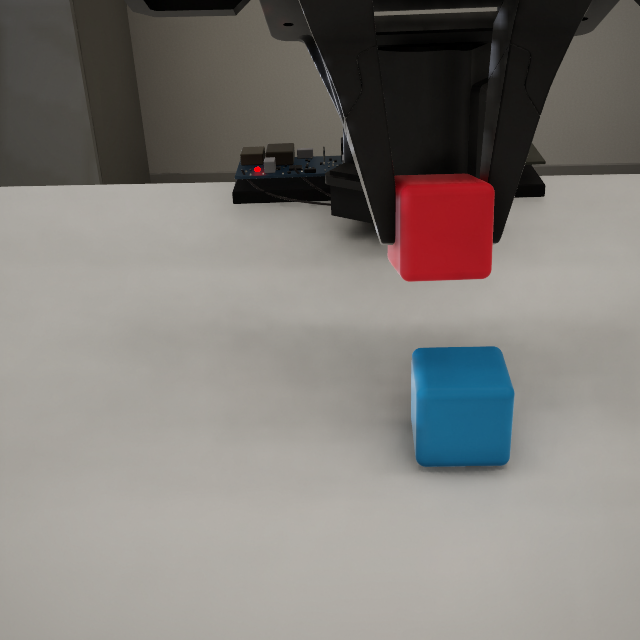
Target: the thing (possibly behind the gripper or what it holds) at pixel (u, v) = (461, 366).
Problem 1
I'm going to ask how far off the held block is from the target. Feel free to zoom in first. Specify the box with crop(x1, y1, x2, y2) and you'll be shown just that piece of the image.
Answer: crop(300, 120, 610, 430)
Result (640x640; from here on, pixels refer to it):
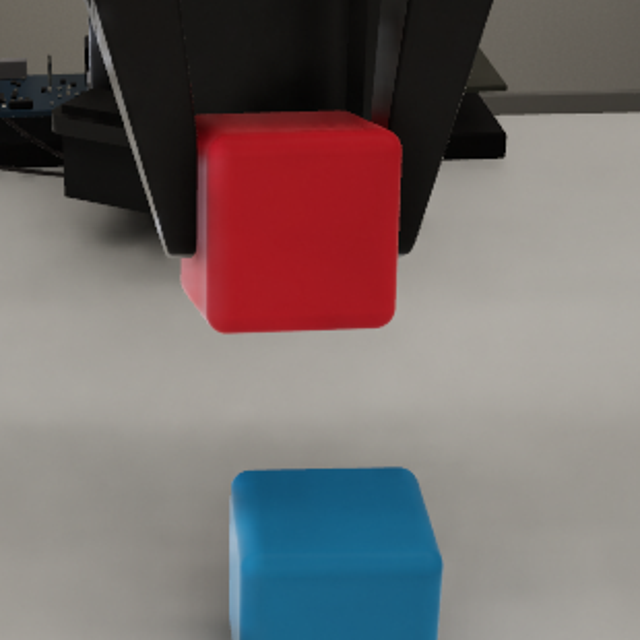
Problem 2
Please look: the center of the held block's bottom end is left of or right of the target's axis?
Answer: Left
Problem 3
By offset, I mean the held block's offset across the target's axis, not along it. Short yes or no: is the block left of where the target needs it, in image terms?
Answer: Yes
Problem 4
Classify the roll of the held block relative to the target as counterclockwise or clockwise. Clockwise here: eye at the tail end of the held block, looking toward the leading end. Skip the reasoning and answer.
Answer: Counterclockwise
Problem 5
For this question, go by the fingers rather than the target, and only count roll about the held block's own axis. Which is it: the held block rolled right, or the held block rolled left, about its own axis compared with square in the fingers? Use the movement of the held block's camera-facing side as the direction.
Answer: Right
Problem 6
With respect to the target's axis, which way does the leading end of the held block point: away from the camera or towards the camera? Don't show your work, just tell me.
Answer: Towards
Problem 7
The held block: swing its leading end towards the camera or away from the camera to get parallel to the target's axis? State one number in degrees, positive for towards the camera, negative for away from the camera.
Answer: -12
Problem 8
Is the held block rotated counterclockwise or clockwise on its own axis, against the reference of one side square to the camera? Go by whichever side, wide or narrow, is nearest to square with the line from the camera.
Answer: Counterclockwise
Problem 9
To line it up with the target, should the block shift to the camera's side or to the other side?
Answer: the camera's side
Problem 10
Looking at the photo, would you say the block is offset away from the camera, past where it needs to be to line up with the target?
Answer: Yes
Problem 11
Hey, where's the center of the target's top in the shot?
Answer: [333, 507]
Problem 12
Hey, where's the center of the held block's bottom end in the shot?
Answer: [283, 313]
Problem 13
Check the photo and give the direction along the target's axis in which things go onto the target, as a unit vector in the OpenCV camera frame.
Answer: [0.04, 0.89, 0.46]
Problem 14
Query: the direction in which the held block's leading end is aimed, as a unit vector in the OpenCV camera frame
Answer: [0.02, 0.96, 0.28]
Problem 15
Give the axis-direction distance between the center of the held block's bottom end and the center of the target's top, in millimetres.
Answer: 22.9 mm
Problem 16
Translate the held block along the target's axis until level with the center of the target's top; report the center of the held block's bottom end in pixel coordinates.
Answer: [280, 459]
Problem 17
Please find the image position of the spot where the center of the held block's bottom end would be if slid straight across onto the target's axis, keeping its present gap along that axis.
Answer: [339, 356]
